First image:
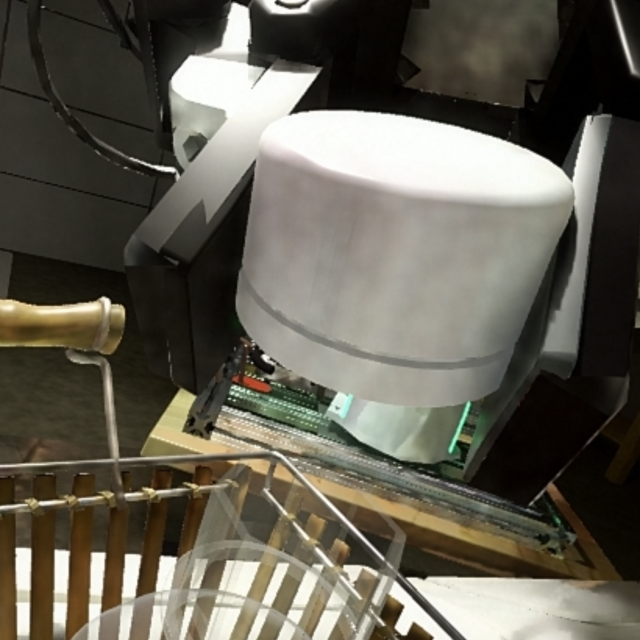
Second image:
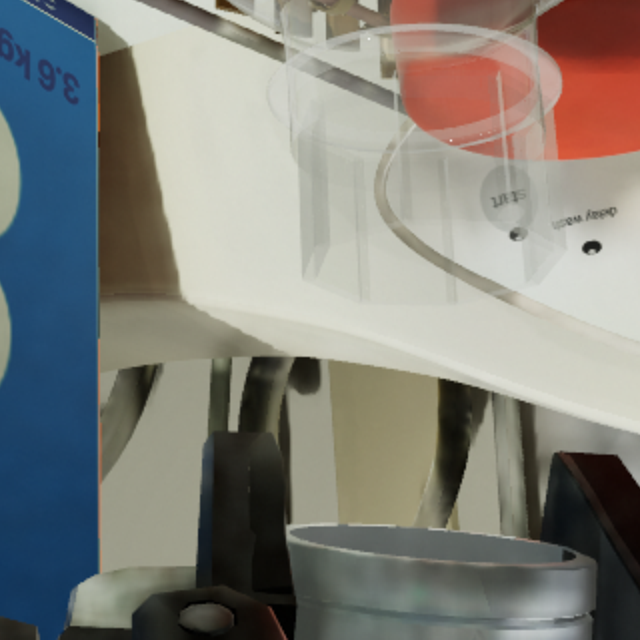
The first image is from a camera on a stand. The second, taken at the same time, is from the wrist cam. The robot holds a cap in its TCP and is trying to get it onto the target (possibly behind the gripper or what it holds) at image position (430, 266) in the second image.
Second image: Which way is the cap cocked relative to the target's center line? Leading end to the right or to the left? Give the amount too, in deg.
7 deg right
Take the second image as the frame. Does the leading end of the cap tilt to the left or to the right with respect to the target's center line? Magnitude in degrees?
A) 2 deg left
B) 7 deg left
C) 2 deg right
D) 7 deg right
D
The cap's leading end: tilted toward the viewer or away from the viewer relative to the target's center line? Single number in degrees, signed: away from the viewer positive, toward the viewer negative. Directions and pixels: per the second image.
-16
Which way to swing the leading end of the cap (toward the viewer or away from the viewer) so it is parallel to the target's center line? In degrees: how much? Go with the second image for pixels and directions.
16 deg away
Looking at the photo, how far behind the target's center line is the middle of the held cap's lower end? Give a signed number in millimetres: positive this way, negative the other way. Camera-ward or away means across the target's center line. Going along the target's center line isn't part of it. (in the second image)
2.6
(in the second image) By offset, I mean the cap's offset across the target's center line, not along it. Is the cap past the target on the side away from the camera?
Yes
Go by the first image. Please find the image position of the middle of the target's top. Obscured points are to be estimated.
[309, 510]
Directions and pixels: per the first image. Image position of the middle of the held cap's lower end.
[368, 319]
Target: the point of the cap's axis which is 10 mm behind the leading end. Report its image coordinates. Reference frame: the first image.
[389, 237]
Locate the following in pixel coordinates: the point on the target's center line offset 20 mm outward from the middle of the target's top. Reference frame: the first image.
[361, 374]
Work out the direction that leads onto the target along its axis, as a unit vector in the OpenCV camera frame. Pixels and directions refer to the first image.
[-0.27, 0.91, 0.31]
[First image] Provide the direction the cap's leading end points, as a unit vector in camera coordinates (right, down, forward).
[-0.10, 0.84, 0.54]
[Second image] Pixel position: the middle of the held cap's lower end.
[430, 542]
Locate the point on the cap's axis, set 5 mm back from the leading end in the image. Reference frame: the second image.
[427, 595]
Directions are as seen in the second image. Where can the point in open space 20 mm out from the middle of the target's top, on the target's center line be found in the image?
[443, 461]
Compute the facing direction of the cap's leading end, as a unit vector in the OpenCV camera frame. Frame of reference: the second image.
[0.07, -0.99, 0.09]
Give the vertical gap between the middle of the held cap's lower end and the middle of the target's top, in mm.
27.2
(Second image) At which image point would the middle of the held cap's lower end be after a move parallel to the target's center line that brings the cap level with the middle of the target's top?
[413, 275]
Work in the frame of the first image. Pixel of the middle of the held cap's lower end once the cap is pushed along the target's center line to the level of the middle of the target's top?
[295, 517]
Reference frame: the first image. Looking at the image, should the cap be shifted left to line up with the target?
No
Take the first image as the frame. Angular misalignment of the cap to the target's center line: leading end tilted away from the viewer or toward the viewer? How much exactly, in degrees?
17 deg away
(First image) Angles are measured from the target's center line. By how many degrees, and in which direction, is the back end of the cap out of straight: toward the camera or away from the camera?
17°, toward the camera
